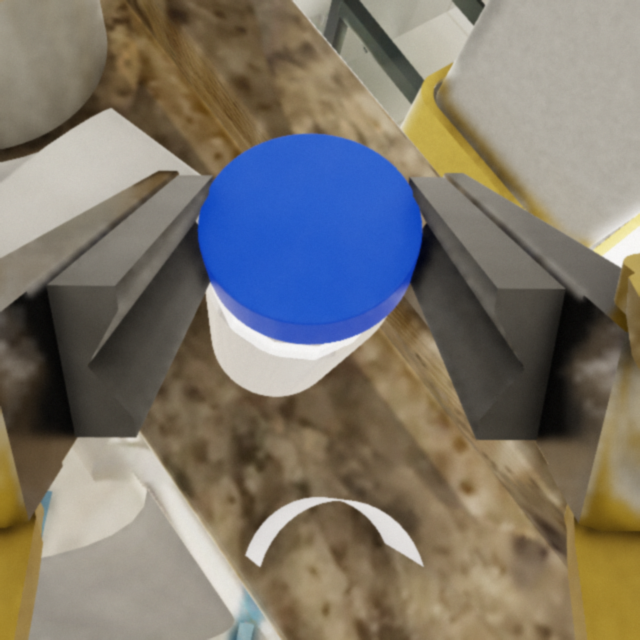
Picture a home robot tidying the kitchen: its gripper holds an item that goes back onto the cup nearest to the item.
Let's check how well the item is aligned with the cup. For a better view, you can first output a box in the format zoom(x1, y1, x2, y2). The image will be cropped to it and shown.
zoom(90, 70, 460, 440)
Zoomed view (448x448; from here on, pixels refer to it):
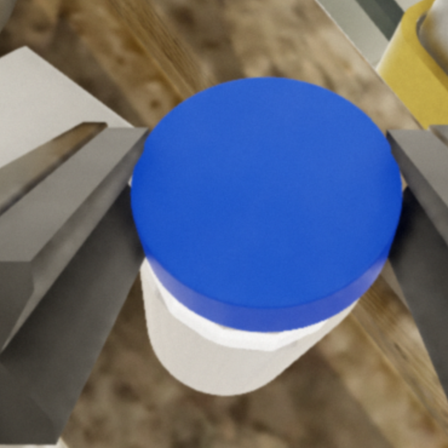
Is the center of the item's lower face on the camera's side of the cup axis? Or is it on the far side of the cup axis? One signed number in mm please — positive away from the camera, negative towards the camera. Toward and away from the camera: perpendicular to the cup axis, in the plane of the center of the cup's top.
3
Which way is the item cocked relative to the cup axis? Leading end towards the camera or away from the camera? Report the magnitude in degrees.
2° towards
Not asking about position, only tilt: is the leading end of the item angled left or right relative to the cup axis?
Right
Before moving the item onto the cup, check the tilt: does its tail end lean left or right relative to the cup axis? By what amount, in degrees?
11° left
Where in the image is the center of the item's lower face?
(267, 214)
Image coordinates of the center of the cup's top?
(256, 239)
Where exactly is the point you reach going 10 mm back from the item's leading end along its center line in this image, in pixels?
(266, 183)
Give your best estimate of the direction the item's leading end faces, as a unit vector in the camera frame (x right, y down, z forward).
[-0.01, 0.40, 0.92]
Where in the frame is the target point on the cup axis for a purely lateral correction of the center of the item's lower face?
(261, 227)
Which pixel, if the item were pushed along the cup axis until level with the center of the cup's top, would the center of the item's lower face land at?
(261, 227)
